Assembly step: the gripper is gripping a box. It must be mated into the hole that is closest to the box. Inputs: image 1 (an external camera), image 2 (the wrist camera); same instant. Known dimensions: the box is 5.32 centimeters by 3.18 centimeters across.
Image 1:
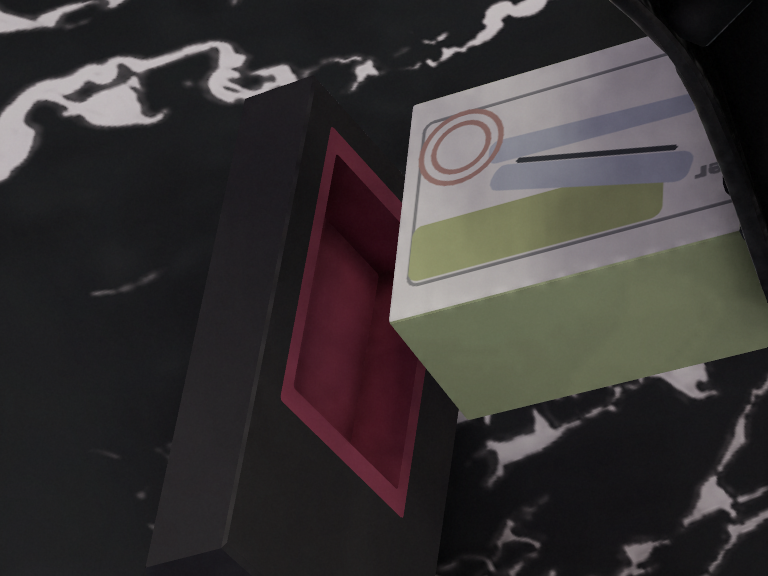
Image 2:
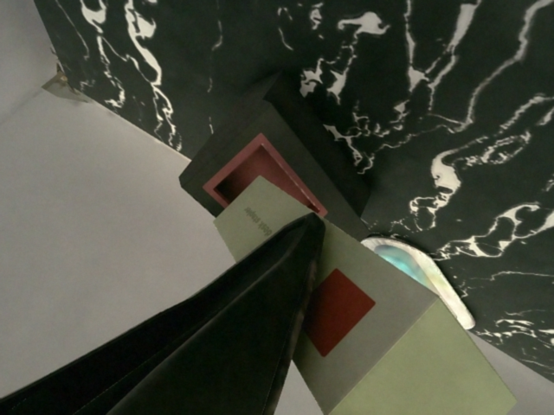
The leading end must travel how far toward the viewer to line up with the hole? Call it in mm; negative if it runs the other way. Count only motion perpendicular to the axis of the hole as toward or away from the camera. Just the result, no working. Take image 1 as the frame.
-7.7

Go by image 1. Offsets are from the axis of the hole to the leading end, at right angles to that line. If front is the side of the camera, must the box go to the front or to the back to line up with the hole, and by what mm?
To the back, 7.7 mm.

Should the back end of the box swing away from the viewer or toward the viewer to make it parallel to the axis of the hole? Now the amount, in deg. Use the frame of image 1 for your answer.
Toward, 5°

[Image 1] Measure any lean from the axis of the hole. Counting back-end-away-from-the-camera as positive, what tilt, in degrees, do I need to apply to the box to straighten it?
-5 degrees
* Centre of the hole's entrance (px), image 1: (366, 319)
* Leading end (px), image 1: (439, 261)
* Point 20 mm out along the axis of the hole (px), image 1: (453, 294)
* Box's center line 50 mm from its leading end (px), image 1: (684, 195)
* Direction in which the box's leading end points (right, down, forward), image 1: [-0.88, 0.24, 0.41]
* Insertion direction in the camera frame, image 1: [-0.83, 0.25, 0.50]
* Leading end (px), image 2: (270, 231)
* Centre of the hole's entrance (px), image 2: (270, 200)
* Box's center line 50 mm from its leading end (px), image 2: (315, 278)
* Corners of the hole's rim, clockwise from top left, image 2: (212, 189), (262, 142), (320, 210), (277, 250)
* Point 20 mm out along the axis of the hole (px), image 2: (282, 214)
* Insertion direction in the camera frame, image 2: [-0.33, -0.38, 0.86]
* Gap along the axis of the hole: 23.3 mm
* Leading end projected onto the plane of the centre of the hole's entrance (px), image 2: (257, 213)
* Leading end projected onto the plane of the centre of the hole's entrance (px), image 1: (337, 292)

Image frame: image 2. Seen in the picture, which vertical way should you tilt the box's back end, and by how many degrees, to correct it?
Down, 5°
